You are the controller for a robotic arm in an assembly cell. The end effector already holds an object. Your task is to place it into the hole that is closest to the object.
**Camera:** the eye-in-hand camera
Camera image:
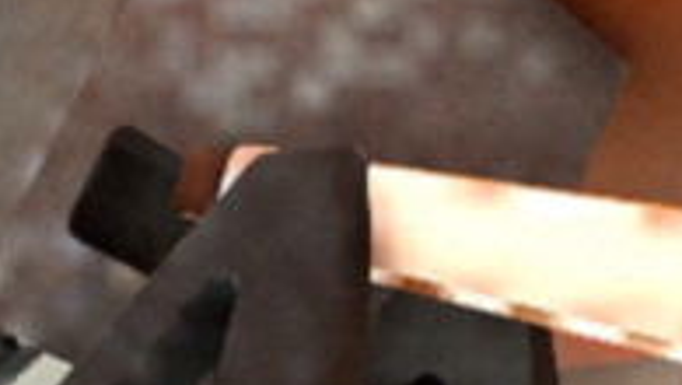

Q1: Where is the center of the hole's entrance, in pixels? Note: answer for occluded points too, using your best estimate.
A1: (174, 221)

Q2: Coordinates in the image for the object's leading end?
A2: (240, 198)

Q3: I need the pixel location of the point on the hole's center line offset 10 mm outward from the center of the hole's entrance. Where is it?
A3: (219, 232)

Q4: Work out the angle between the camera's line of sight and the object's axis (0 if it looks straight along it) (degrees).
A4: 34

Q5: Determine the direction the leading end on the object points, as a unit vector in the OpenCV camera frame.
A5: [-0.63, -0.09, 0.77]

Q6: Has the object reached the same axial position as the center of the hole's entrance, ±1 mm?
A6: no

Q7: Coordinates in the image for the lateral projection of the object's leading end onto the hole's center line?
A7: (191, 225)

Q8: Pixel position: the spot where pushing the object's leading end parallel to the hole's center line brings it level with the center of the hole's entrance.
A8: (222, 194)

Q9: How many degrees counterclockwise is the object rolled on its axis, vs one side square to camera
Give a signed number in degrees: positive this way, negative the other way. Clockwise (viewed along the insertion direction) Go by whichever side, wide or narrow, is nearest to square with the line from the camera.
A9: -6

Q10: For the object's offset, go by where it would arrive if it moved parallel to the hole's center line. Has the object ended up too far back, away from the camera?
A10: Yes

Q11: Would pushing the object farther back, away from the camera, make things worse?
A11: Yes

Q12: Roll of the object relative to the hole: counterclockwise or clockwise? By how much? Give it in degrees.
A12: 10° counterclockwise

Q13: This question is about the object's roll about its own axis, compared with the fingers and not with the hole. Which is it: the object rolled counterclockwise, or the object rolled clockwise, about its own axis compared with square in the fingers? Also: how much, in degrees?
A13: 11° counterclockwise

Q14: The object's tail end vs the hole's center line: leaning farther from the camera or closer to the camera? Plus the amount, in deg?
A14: 1° farther
